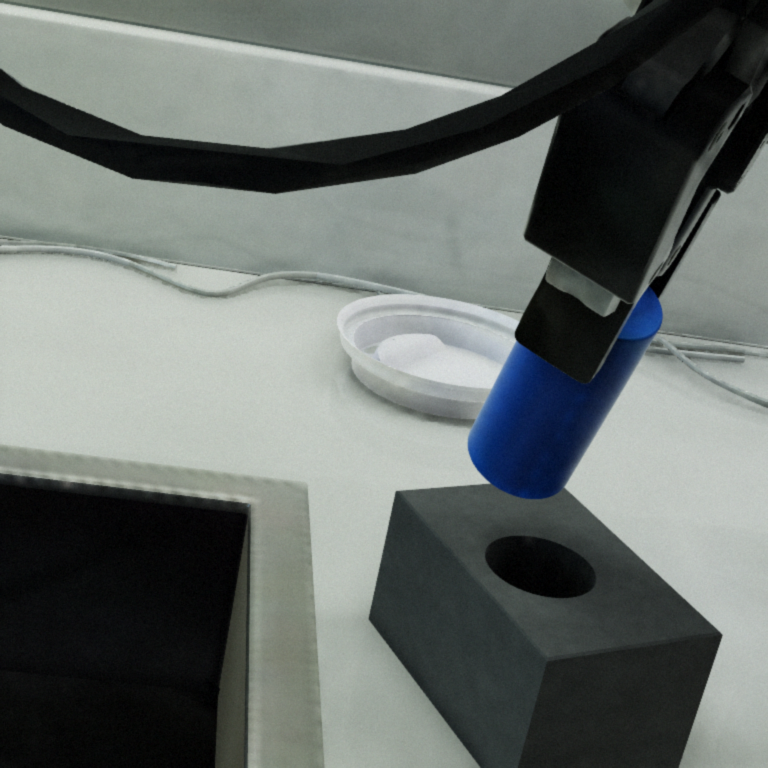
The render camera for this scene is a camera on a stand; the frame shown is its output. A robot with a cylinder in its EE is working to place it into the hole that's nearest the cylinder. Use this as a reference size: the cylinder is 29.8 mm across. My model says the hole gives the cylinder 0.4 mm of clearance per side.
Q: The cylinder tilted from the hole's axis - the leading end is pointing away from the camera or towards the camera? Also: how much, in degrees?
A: away, 19°
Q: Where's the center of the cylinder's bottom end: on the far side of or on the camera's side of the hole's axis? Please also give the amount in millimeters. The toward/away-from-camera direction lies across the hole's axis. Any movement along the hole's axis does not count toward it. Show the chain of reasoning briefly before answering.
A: Leading end at (518, 457), hole at (540, 565)
Gap along the axis ≈ 23.8 mm
Pushed straight in, it lands at (499, 532)
Its miss has a component of 21.8 px away from the camera
Scale that way ≈ 1.78 px/mm
Offset = 21.8 / 1.78 = 12.2 mm
Answer: far side, 12.2 mm
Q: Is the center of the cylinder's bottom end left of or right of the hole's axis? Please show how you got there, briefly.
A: Leading end at (518, 457), hole at (540, 565)
Gap along the axis ≈ 23.8 mm
Pushed straight in, it lands at (499, 532)
Its miss has a component of 48.2 px left
Scale that way ≈ 3.69 px/mm
Offset = 48.2 / 3.69 = 13.1 mm
Answer: left
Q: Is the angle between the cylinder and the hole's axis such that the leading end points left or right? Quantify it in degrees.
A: left, 11°
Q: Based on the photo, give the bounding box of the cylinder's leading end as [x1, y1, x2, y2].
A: [466, 415, 568, 500]
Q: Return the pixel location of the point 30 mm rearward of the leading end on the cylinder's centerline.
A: (560, 382)
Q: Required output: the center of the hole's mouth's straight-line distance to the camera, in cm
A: 39.5 cm
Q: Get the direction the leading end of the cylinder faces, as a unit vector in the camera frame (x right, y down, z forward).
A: [-0.29, 0.67, 0.68]
